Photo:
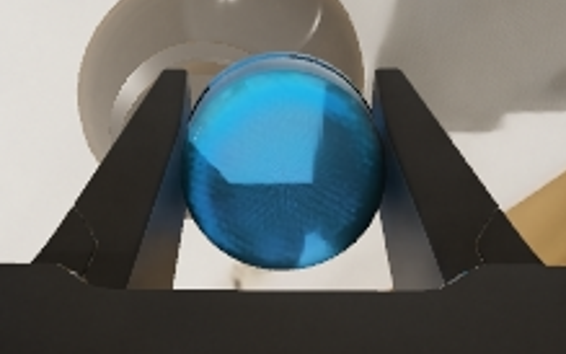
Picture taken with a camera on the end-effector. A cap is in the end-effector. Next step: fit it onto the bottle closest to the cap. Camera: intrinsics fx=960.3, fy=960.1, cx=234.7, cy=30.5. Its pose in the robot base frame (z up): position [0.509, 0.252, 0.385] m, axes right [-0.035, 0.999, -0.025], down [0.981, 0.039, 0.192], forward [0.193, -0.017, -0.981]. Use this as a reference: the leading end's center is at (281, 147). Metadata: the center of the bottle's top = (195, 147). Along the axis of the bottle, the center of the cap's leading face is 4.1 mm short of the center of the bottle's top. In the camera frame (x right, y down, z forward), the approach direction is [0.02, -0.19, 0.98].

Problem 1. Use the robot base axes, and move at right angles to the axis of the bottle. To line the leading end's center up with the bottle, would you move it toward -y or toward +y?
-y
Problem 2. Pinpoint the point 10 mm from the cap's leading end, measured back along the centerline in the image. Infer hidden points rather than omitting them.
(283, 163)
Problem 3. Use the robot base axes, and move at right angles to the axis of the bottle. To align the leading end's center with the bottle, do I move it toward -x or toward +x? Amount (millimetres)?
2.0 mm +x
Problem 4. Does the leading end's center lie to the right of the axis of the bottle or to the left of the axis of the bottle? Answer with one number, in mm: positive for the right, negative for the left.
14.3
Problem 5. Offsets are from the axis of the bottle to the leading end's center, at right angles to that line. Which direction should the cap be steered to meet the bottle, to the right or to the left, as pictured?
It should be steered to the left.
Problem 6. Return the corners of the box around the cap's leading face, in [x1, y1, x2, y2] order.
[184, 52, 377, 239]
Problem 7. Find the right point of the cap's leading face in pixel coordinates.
(378, 154)
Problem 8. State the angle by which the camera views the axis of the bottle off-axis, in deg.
18
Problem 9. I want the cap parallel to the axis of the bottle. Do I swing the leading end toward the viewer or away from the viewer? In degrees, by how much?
4° toward
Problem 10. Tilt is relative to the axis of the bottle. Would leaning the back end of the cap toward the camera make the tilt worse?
Yes
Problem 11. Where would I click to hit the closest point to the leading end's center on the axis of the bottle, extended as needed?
(193, 155)
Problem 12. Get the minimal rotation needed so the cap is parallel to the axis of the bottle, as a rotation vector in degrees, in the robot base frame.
[0, 4, 0]
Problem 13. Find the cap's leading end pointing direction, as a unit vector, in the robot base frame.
[0.06, -0.01, -1.00]
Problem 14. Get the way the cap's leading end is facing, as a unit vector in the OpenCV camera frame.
[0.02, -0.13, 0.99]
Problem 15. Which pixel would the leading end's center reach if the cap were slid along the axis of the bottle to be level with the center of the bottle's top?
(280, 139)
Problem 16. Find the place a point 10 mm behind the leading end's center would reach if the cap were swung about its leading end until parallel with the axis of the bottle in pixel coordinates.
(282, 167)
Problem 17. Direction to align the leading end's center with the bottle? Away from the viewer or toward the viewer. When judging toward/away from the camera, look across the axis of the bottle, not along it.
away
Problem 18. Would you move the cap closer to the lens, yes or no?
No
